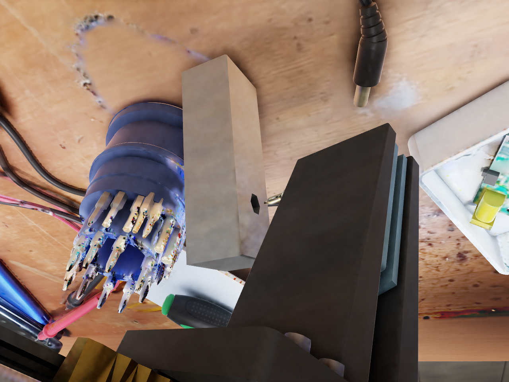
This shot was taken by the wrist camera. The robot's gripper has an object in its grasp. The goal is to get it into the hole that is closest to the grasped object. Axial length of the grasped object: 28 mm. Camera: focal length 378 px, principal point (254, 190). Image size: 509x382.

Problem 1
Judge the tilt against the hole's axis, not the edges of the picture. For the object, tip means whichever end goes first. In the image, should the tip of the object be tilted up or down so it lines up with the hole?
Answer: up

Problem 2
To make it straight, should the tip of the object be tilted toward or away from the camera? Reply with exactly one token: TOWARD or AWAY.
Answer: TOWARD
